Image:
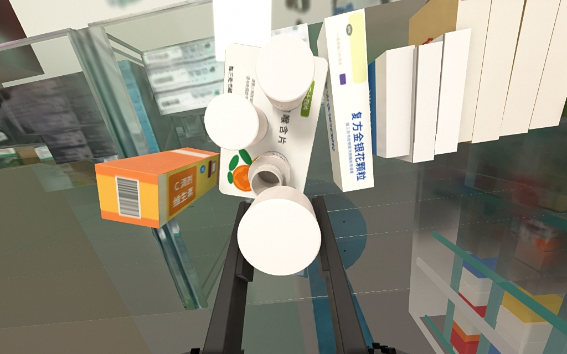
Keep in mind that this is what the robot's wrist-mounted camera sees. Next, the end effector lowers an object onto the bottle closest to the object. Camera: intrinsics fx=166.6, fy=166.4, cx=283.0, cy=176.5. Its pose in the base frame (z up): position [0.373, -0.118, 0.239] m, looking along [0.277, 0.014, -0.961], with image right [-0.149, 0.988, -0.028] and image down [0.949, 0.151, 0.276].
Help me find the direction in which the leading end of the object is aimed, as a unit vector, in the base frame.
[0.09, 0.04, -1.00]
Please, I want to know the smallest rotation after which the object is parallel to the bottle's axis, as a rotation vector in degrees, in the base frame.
[-2, 5, 0]
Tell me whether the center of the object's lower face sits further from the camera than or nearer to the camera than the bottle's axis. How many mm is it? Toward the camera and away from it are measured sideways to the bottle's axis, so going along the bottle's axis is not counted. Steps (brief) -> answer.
Leading end at (282, 216), bottle at (265, 184)
Gap along the axis ≈ 35.6 mm
Pushed straight on, it lands at (283, 195)
Its miss has a component of 6.5 px further from the camera
Scale that way ≈ 1.13 px/mm
Offset = 6.5 / 1.13 = 5.8 mm
Final answer: further, 5.8 mm
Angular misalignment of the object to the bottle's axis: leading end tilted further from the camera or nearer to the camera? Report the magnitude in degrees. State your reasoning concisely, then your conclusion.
Leading end at (282, 216)
20 mm back along its center line: (279, 232)
If it were straight, that would be at (280, 236)
The difference has a component of 2.8 px nearer to the camera
At about 1.68 px/mm, that's 2.8 / 1.68 = 1.7 mm
Its tail end leans asin(1.7 / 20) = 5° that way, so its leading end points further from the camera
Final answer: further, 5°
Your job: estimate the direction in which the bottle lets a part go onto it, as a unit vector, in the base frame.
[0.00, 0.00, -1.00]
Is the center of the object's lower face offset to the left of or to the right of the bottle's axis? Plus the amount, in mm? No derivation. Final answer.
right, 16.4 mm
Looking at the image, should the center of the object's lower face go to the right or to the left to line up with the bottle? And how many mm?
left, 16.4 mm
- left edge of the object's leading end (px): (250, 209)
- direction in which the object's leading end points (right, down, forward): [0.05, -0.19, 0.98]
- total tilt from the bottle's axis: 5°
